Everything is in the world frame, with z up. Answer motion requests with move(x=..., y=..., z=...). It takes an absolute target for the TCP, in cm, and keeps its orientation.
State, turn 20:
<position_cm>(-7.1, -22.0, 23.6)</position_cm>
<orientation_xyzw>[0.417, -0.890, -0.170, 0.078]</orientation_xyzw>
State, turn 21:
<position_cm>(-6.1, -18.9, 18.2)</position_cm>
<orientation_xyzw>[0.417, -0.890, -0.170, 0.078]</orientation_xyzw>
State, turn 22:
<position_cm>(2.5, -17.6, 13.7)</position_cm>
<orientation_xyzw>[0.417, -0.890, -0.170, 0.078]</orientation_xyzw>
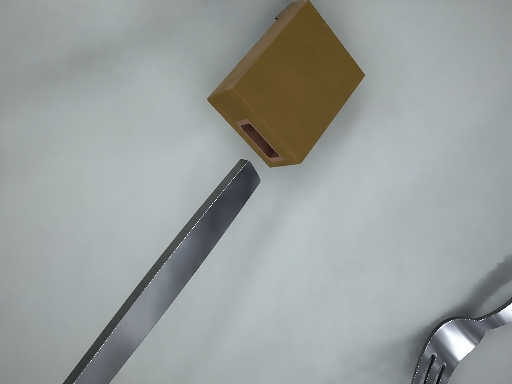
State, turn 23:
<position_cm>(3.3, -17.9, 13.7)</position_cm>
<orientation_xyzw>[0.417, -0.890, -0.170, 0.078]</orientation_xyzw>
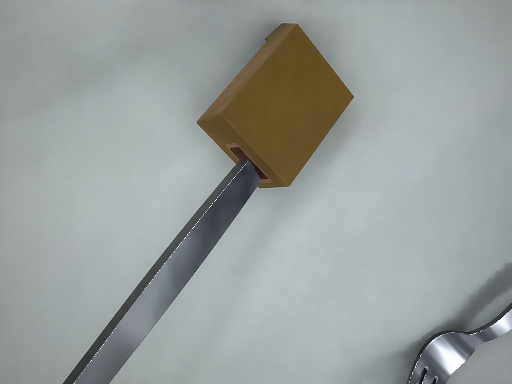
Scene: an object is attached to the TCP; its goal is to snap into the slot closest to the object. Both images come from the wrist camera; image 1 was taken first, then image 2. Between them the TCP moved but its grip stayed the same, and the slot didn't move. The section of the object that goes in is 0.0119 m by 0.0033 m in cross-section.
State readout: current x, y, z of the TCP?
(3.3, -17.9, 13.7)

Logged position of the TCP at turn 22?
(2.5, -17.6, 13.7)
